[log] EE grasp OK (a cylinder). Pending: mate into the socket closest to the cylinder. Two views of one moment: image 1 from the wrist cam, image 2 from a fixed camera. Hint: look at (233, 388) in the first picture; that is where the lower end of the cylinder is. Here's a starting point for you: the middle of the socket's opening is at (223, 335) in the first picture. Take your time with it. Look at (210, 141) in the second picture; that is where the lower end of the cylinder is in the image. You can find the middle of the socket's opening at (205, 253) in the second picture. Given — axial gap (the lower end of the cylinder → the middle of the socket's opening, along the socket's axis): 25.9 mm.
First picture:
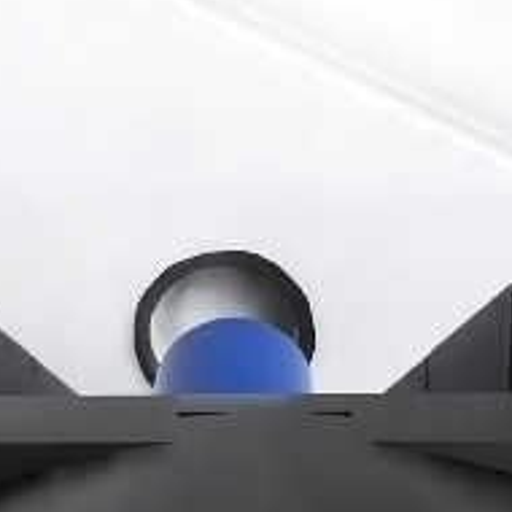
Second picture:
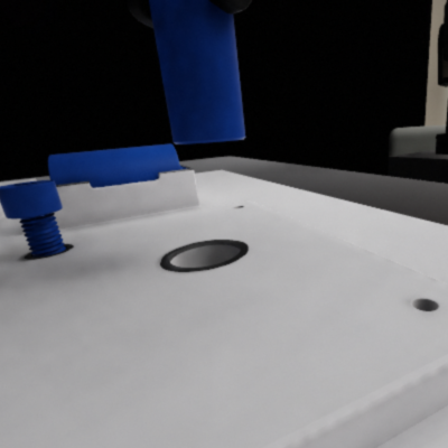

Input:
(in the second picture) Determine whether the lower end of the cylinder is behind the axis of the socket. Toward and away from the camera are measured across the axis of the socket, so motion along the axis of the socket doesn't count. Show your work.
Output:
The second picture: leading end at (210, 141), socket at (205, 253)
The first picture: leading end at (233, 388), socket at (223, 335)
Let g be the gap along the axis, d the offset away from the second picture's camera, and s the offset to the right in the second picture
s ≈ 5.2 mm
In the second picture it looks 25.0 mm out along the axis: 0.94 g + 0.33 d - 0.01 s = 25.0
In the first picture it looks 1.4 mm across the axis (right is positive): -0.82 d + 0.57 s = 1.4
Solving: g = 26.0 mm, d = 1.9 mm
Answer: Yes
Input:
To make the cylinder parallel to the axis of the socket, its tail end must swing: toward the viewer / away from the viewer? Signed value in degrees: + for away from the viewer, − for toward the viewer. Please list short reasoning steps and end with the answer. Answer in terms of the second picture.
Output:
If it were straight, the cylinder would be seen about 89° from end-on
It's seen about 89° from end-on
Its tail end leans 89 - 89 = 0°
Answer: 0
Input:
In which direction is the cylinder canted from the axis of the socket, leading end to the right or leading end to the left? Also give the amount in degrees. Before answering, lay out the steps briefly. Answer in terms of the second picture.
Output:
Leading end at (210, 141)
20 mm back along its center line: (196, 41)
If it were straight, that would be at (195, 41)
The difference has a component of 1.5 px to the right
At about 4.91 px/mm, that's 1.5 / 4.91 = 0.3 mm
Its tail end leans asin(0.3 / 20) = 1° that way, so its leading end points to the left
Answer: 1° left
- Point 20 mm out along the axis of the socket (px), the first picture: (218, 410)
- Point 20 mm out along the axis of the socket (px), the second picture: (191, 171)
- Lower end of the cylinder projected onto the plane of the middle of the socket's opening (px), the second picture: (226, 247)
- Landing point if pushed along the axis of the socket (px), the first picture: (238, 292)
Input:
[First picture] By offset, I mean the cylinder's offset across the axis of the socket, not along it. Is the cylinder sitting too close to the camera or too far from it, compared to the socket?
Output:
Too close
